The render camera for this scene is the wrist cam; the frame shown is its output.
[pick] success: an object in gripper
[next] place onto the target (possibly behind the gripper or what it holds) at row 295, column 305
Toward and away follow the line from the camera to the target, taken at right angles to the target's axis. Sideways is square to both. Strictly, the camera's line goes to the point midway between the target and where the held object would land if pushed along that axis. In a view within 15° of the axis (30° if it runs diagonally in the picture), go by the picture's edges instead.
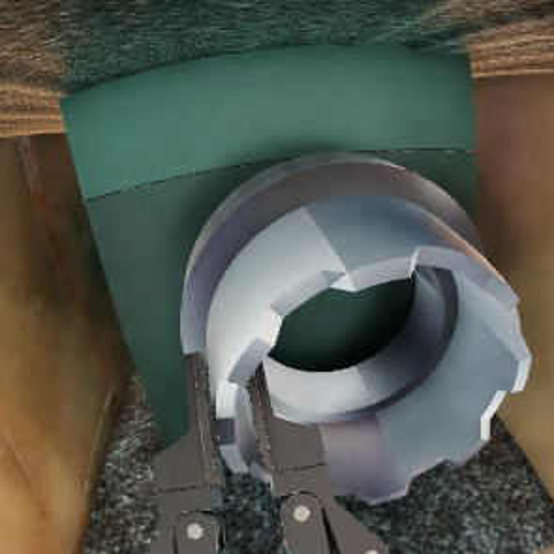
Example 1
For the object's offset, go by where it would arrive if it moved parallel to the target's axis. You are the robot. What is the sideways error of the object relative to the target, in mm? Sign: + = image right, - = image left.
+9.3 mm
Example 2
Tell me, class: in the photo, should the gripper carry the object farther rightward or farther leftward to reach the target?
It should carry it farther leftward.
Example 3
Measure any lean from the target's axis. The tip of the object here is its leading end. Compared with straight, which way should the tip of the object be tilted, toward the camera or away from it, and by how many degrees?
Away from the camera, 5°
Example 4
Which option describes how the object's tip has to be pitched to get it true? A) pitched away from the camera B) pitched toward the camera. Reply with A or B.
A
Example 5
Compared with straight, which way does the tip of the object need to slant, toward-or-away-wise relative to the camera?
Away from the camera
